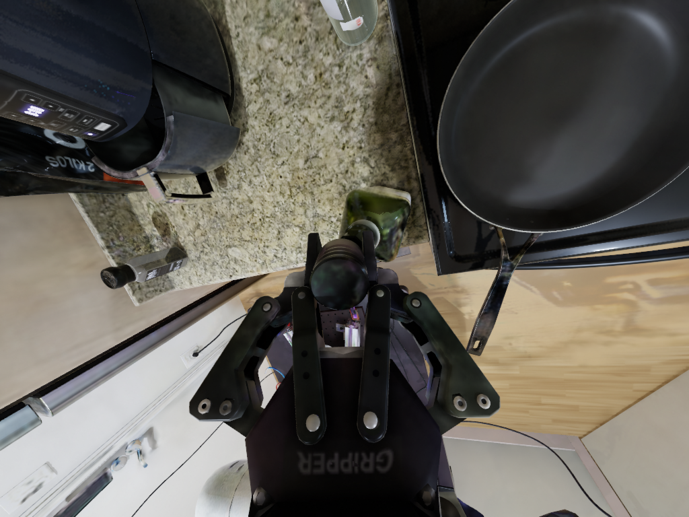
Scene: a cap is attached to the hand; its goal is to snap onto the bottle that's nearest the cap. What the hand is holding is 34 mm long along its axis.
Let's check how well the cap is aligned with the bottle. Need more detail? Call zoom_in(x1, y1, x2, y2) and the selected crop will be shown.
zoom_in(280, 200, 380, 300)
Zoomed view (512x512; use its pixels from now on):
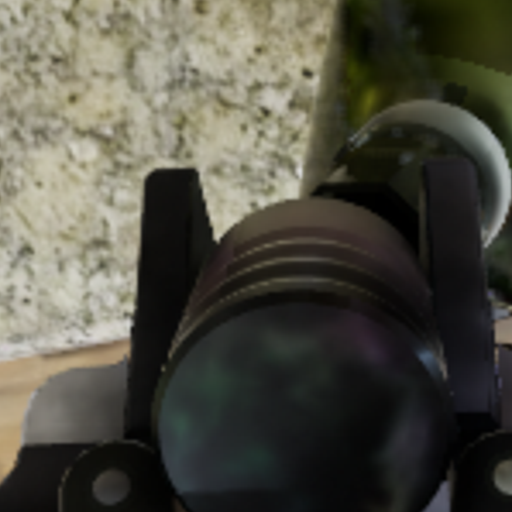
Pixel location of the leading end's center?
(313, 312)
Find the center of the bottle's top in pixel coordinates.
(358, 260)
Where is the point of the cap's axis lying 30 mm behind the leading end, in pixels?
(305, 418)
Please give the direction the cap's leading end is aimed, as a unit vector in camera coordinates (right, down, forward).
[0.01, -0.36, 0.93]
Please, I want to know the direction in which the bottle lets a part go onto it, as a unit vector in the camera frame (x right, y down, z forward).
[0.28, -0.32, 0.90]
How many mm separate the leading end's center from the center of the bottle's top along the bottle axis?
23.0 mm
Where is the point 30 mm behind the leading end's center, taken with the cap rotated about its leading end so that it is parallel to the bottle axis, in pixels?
(229, 408)
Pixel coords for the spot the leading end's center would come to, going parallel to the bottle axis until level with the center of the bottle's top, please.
(358, 260)
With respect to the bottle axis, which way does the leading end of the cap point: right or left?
left
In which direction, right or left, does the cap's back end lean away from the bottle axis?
right
